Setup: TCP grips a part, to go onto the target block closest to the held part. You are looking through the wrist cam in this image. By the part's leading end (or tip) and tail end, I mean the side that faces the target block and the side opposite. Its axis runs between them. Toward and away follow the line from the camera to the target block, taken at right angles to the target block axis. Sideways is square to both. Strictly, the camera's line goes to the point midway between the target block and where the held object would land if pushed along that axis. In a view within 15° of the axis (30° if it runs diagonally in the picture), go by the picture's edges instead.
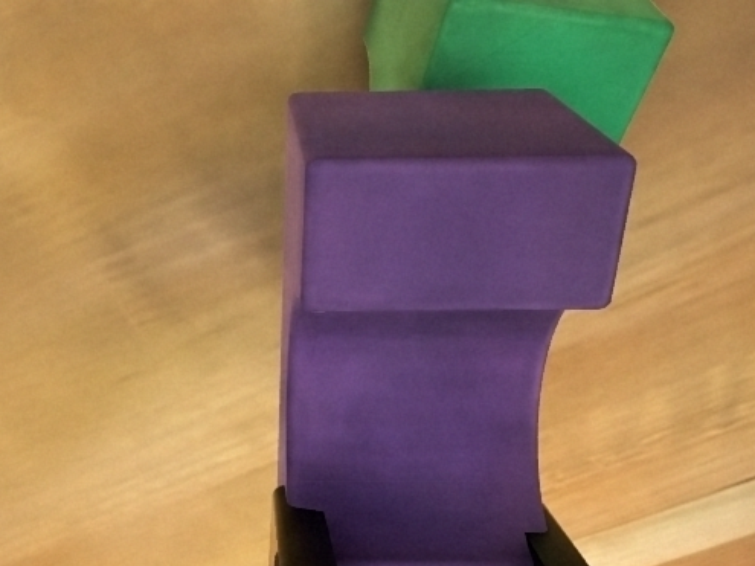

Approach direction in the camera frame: [-0.08, -0.71, 0.70]
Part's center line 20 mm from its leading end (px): (416, 382)
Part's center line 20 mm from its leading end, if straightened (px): (426, 413)
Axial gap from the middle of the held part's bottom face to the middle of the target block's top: 20.5 mm
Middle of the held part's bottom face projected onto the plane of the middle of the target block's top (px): (371, 253)
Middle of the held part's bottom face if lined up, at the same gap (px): (517, 296)
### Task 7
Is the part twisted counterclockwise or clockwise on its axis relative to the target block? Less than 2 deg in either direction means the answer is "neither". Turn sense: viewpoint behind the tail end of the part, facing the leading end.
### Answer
Counterclockwise
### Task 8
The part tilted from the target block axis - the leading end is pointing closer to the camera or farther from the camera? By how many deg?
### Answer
17 deg farther
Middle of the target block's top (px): (482, 223)
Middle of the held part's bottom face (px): (397, 327)
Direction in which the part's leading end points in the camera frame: [0.03, -0.49, 0.87]
